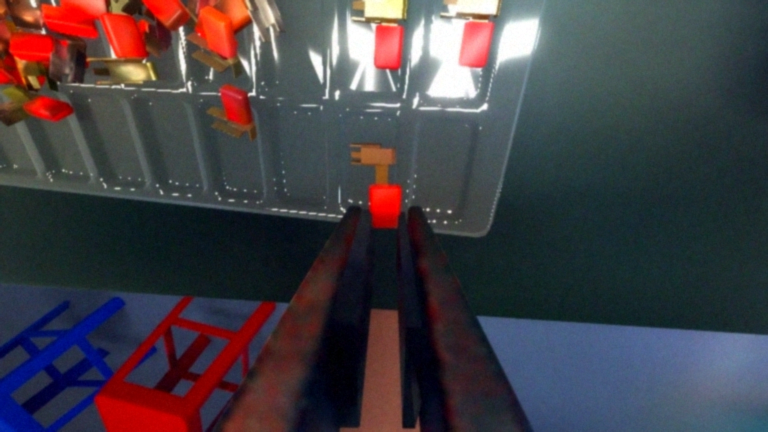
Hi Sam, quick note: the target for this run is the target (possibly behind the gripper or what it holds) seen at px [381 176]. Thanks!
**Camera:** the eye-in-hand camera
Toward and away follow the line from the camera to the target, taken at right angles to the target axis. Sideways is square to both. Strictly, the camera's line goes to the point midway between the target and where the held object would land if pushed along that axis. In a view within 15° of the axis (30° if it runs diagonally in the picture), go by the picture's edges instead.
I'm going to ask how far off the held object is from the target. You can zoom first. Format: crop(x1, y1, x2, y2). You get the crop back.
crop(340, 130, 440, 230)
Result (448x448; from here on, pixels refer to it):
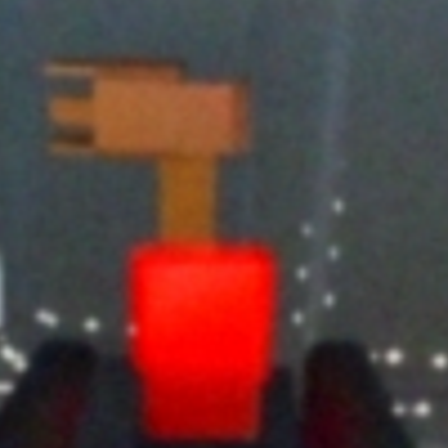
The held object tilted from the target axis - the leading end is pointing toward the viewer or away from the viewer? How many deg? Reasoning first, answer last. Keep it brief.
If it were straight, the held object would be seen about 23° from end-on
It's seen about 20° from end-on
Its back end leans 23 - 20 = 3° toward the viewer, so its leading end points away from the viewer
Answer: Away, 3°
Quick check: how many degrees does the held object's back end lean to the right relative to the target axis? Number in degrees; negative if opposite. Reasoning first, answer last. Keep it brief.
Leading end at (202, 328)
10 mm back along its center line: (198, 393)
If it were straight, that would be at (179, 397)
The difference has a component of 16.3 px to the right
At about 18.77 px/mm, that's 16.3 / 18.77 = 0.9 mm
Its back end leans asin(0.9 / 10) = 5° that way, so its leading end points to the left
Answer: 5
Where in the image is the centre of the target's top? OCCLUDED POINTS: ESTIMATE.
(186, 206)
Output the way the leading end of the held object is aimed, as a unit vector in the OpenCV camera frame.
[0.02, -0.38, 0.92]
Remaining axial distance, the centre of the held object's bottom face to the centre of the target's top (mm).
26.1 mm
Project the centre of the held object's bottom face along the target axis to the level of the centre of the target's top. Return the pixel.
(242, 208)
